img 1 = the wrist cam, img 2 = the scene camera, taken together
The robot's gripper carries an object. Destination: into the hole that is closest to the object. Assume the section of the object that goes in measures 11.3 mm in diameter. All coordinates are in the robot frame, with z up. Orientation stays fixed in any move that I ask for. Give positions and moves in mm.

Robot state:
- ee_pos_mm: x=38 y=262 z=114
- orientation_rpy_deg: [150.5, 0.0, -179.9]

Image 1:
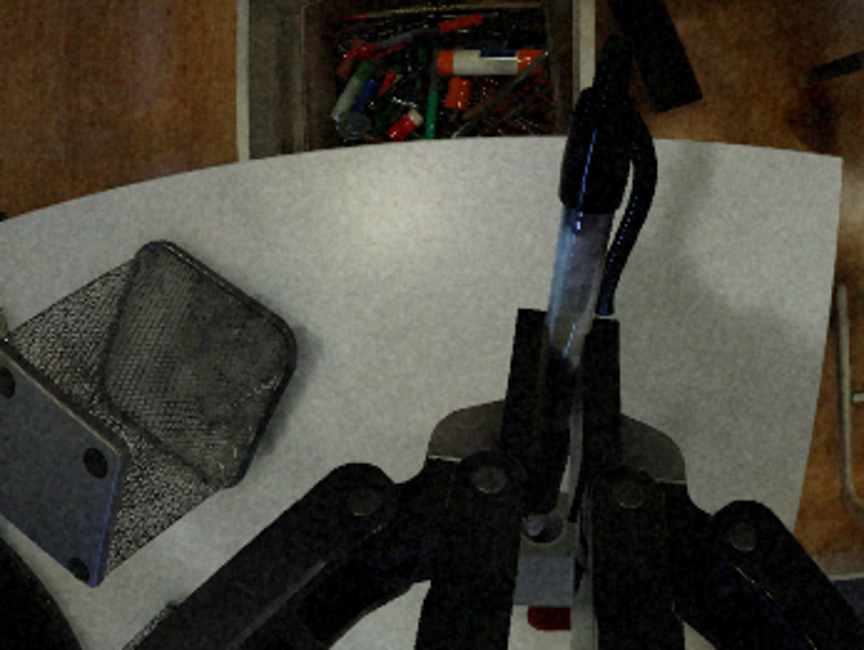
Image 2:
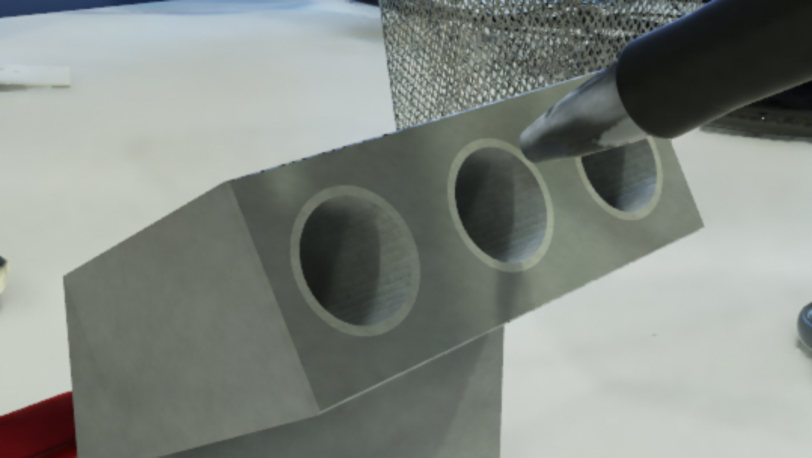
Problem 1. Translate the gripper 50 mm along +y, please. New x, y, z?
x=38 y=312 z=114
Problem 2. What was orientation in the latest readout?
[150.5, 0.0, -179.9]
